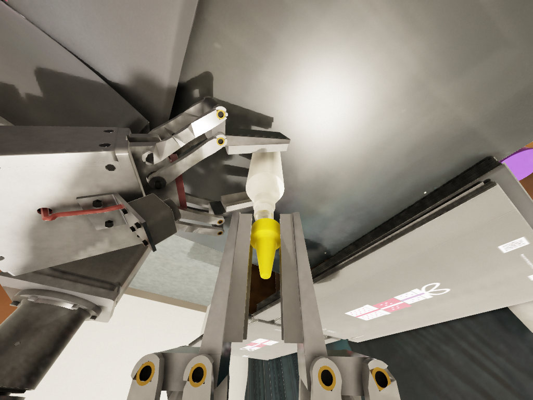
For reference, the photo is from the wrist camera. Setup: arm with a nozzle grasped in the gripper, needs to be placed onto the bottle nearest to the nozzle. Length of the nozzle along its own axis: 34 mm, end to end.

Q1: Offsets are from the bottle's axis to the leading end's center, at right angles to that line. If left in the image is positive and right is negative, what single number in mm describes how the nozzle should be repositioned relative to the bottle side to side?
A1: +2.0 mm

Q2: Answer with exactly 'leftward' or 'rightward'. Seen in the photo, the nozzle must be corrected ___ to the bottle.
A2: leftward

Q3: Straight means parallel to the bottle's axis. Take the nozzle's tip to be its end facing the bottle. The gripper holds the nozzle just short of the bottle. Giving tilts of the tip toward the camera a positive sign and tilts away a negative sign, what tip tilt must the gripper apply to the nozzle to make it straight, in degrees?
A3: +4°

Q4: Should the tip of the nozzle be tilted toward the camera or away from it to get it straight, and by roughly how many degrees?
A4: Toward the camera, 4°

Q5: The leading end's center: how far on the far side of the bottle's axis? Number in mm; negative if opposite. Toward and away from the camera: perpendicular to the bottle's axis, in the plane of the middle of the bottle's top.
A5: -5.1

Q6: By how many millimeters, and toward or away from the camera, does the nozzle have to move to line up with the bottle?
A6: 5.1 mm away from the camera.

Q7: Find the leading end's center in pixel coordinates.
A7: (266, 228)

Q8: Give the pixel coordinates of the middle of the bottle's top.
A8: (263, 217)

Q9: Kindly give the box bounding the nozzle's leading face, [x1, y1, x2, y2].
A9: [251, 217, 281, 239]

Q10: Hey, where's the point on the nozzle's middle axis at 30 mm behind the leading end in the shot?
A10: (265, 269)

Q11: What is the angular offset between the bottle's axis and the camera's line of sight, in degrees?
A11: 44°

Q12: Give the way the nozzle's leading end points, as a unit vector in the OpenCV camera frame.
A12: [0.01, -0.56, 0.83]

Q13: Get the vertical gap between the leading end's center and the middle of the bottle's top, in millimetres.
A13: 16.1 mm

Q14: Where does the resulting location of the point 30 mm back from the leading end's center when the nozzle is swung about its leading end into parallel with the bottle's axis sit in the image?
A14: (265, 272)

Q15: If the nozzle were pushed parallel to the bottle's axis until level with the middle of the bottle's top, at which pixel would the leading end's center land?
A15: (266, 212)
